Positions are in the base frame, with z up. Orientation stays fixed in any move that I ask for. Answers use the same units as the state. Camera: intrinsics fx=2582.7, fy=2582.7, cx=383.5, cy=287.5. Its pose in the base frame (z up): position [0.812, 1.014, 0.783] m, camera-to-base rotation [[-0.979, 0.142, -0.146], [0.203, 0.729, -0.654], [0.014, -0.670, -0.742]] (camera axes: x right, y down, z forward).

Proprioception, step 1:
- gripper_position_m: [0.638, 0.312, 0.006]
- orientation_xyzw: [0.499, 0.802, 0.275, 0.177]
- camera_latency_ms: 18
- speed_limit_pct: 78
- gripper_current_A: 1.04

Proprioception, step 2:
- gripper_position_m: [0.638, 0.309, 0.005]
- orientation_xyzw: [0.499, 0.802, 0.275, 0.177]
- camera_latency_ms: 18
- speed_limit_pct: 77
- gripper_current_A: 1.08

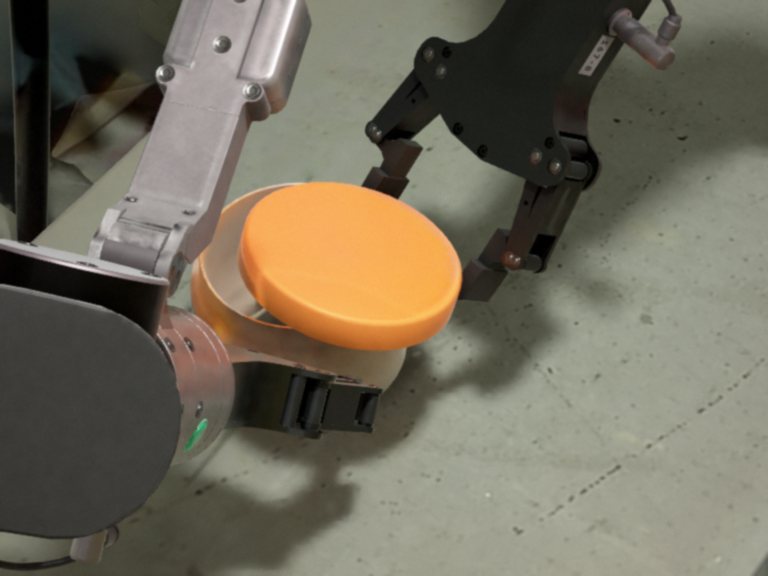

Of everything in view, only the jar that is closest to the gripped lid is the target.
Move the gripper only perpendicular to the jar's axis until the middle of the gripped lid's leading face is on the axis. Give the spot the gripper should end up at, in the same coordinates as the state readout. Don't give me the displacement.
[0.652, 0.281, 0.005]
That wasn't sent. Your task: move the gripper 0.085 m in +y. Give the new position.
[0.638, 0.394, 0.005]
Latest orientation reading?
[0.499, 0.802, 0.275, 0.177]
